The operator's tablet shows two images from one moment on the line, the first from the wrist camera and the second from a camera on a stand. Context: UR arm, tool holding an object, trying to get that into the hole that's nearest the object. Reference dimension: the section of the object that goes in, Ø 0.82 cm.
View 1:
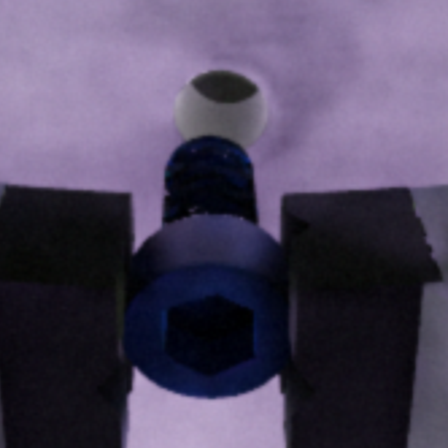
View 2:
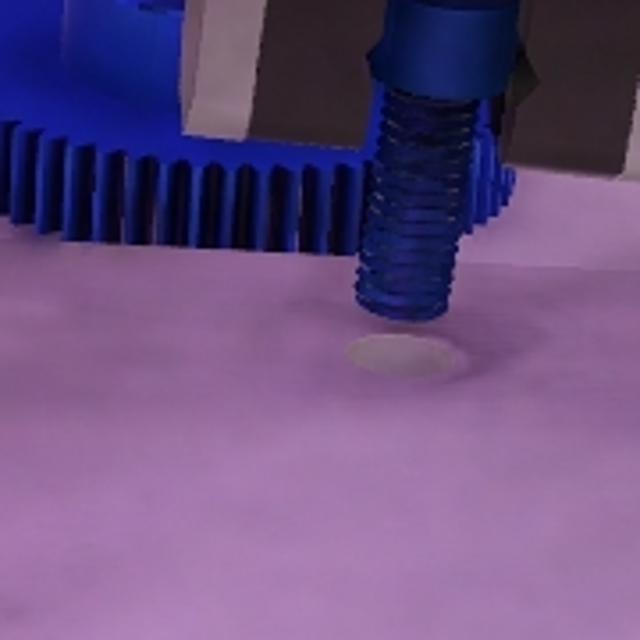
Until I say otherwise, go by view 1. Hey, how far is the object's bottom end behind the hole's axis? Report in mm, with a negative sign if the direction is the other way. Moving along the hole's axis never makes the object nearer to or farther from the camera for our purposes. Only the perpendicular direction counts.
3.6
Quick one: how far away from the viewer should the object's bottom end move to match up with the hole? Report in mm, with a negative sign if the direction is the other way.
-3.6
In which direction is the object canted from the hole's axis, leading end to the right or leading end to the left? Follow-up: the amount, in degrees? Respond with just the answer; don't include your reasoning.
3° left
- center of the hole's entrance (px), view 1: (220, 113)
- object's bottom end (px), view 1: (209, 171)
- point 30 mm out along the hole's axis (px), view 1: (200, 267)
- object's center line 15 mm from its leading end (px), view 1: (208, 251)
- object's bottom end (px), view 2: (400, 302)
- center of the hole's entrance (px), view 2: (400, 354)
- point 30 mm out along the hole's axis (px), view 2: (429, 17)
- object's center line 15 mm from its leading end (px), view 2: (424, 135)
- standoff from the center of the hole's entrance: 6.1 mm
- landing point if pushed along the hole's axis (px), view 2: (394, 369)
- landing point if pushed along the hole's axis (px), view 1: (213, 144)
